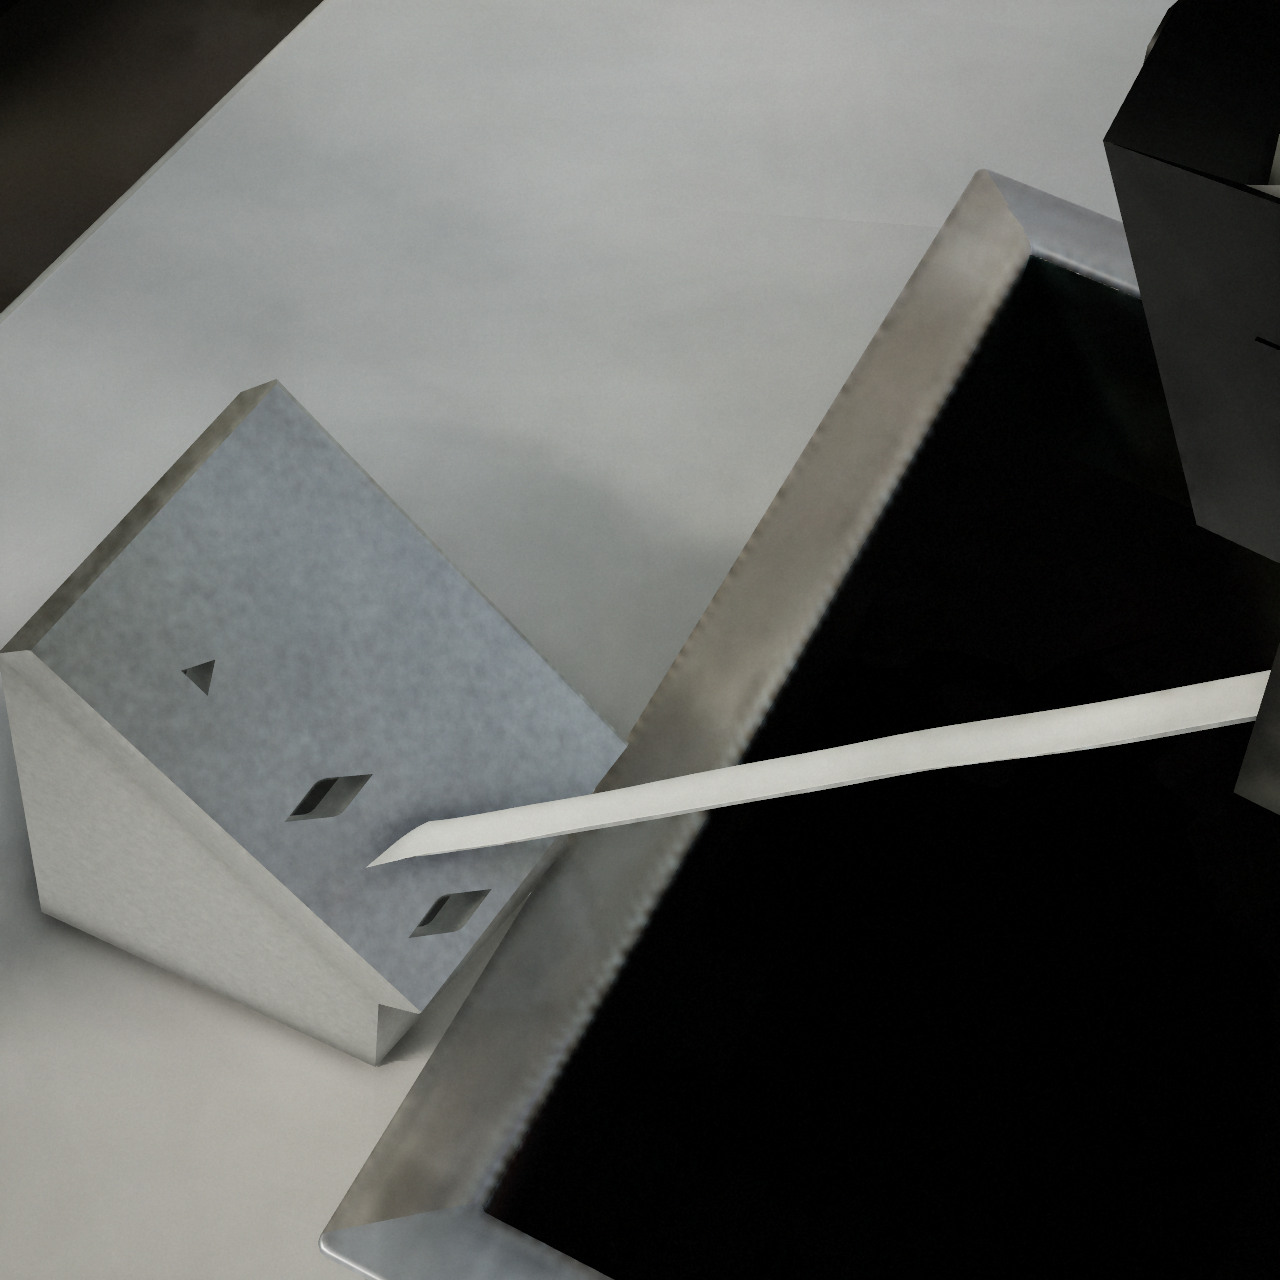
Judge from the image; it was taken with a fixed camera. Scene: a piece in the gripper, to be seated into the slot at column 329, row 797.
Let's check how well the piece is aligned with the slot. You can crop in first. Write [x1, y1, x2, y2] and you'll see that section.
[200, 620, 680, 1100]
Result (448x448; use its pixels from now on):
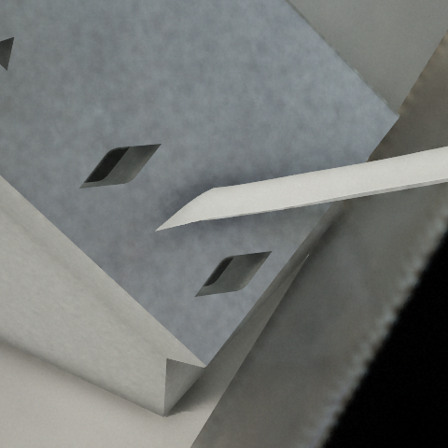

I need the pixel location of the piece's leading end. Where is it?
(184, 207)

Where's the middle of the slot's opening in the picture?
(120, 165)

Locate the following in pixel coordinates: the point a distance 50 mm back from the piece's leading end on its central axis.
(403, 170)

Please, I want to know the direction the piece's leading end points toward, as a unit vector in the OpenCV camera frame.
[-0.66, 0.16, 0.73]

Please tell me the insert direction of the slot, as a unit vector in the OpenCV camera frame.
[-0.51, 0.04, 0.86]

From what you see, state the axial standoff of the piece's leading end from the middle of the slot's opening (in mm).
7 mm

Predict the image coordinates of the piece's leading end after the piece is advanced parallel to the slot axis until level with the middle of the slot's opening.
(165, 206)

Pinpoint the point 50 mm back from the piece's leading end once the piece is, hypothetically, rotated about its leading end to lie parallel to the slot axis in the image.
(343, 223)

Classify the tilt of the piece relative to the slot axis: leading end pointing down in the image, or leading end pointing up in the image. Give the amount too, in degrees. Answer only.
Down, 8.8 deg

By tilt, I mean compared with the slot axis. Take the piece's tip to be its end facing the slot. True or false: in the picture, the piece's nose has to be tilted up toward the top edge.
True

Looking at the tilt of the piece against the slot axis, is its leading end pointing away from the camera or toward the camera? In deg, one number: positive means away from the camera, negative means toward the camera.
-10.7

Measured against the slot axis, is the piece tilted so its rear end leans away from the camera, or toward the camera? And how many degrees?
Away, 10.7 deg

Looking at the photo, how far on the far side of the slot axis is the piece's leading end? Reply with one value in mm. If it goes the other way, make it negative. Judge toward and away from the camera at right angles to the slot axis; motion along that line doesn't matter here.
8

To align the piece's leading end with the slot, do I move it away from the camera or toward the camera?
Toward
